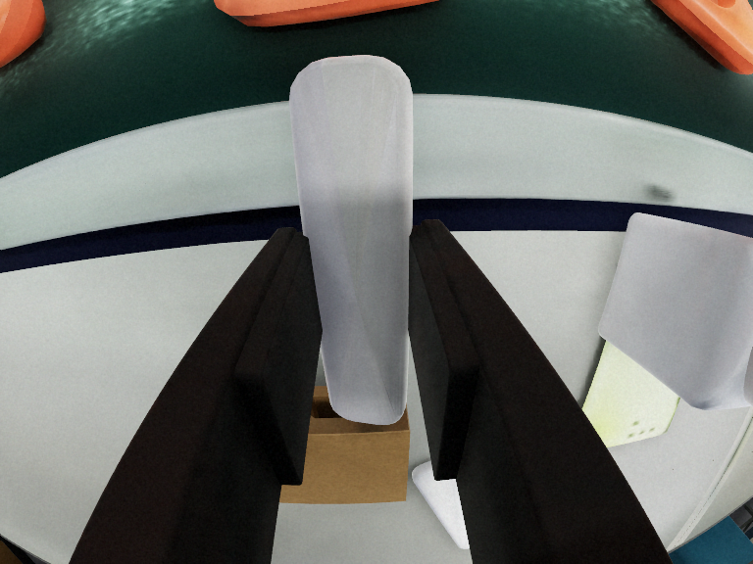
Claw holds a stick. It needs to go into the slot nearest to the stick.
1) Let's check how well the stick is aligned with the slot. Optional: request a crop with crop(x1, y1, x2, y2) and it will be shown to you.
crop(240, 120, 580, 460)
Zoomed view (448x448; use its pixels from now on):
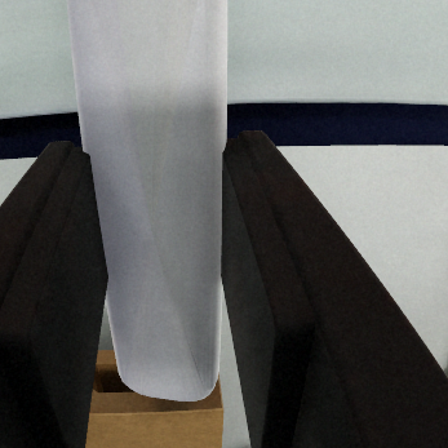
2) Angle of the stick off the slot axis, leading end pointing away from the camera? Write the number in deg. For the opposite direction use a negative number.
1
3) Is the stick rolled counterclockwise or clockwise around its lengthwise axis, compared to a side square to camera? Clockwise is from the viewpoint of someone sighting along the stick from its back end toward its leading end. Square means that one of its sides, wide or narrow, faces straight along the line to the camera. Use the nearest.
Clockwise
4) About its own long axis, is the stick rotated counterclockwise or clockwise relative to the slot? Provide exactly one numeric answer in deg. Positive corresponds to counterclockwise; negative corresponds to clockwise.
-13
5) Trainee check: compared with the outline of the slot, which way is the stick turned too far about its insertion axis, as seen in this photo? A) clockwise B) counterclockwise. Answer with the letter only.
A
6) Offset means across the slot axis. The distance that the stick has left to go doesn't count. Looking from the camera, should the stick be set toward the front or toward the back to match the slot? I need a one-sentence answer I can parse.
It should be set toward the back.
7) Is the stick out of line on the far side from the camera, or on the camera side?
On the camera side, 10.5 mm.
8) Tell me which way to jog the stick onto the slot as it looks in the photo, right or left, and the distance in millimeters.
Left, 6.8 millimeters
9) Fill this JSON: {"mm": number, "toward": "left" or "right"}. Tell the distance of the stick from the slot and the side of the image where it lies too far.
{"mm": 6.8, "toward": "right"}
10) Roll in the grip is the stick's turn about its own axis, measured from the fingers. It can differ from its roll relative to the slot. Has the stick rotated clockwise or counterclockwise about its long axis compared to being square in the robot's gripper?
Clockwise
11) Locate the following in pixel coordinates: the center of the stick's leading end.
(169, 391)
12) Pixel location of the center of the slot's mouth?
(137, 377)
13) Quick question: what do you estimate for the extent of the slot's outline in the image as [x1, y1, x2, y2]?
[90, 361, 184, 392]
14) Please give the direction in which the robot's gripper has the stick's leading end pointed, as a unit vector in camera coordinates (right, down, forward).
[0.03, 0.85, 0.53]
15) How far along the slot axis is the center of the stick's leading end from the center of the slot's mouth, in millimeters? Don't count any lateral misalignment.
6.6 mm
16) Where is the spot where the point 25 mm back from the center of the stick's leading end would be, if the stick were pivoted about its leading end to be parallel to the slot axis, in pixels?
(162, 305)
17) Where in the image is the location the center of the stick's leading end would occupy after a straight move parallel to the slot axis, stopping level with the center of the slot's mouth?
(170, 408)
